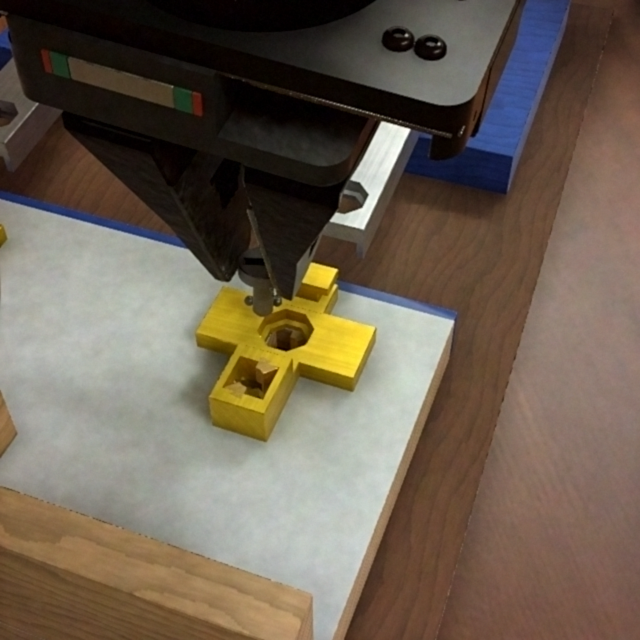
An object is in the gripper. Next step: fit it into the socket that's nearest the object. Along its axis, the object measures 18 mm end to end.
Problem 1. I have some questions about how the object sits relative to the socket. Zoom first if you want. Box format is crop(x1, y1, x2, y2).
crop(140, 200, 320, 380)
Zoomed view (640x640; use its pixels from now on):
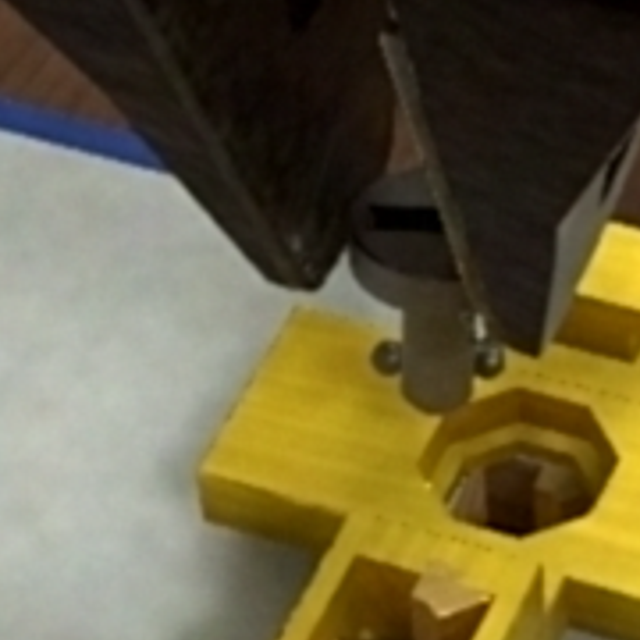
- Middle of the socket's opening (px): (518, 461)
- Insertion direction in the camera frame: [0.00, 0.67, 0.74]
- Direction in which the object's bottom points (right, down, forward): [-0.06, 0.76, 0.65]
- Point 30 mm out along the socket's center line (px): (505, 193)
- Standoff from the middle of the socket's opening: 3 mm
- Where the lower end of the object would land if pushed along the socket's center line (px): (438, 431)

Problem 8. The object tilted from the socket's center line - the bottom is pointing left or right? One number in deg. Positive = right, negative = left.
-4.5

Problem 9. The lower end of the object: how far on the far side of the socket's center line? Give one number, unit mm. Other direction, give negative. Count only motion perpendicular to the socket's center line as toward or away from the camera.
4

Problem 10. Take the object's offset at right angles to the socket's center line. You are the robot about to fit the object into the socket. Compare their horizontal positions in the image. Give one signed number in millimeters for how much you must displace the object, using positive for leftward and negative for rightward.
-6 mm

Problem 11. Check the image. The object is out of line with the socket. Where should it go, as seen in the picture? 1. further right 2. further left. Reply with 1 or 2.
1

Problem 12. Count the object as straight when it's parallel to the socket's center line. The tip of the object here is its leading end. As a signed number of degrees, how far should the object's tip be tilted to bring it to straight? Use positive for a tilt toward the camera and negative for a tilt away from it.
-7.4°

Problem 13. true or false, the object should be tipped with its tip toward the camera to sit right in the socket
false
